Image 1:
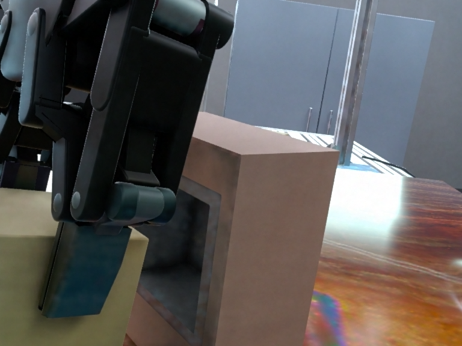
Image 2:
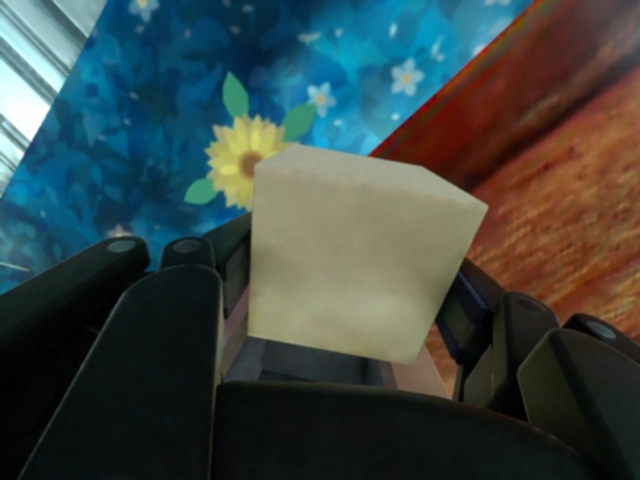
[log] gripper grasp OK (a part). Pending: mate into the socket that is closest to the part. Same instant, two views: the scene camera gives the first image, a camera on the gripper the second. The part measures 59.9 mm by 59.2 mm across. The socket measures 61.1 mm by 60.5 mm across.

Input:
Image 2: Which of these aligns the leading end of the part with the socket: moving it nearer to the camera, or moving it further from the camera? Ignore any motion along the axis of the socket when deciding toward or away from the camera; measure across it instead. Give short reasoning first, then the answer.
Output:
Image 2: leading end at (332, 297), socket at (317, 370)
Image 1: leading end at (99, 278), socket at (164, 244)
Let g be the gap along the axis, d the offset away from image 2's camera, and s the offset to the right in image 2
s ≈ -0.4 mm
In image 2 it looks 30.5 mm out along the axis: 0.73 g + 0.68 d = 30.5
In image 1 it looks 9.5 mm across the axis (down is positive): 0.84 d - 0.54 s = 9.5
Solving: g = 31.5 mm, d = 11.1 mm
Answer: Nearer
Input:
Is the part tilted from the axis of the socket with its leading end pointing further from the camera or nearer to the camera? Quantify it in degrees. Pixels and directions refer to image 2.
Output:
11° further
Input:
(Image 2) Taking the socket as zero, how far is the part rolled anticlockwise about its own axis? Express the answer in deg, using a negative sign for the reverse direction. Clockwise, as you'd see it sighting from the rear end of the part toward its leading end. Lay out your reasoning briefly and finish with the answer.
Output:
Across its leading end, its midline runs from (269, 286) to (396, 309)
Matched to the socket, that would run from (269, 285) to (396, 310)
So it's rolled about 1° anticlockwise
Answer: 1
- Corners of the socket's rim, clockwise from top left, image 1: (139, 166), (210, 205), (194, 334), (130, 274)
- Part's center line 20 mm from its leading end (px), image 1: (54, 280)
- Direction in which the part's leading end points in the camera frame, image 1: [0.73, 0.12, 0.68]
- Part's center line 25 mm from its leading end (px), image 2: (343, 251)
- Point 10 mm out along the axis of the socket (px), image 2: (321, 352)
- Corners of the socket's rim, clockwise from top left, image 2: (269, 318), (374, 341), (398, 460), (221, 419)
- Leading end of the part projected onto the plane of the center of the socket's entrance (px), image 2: (320, 353)
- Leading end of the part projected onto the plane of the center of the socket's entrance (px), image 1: (162, 265)
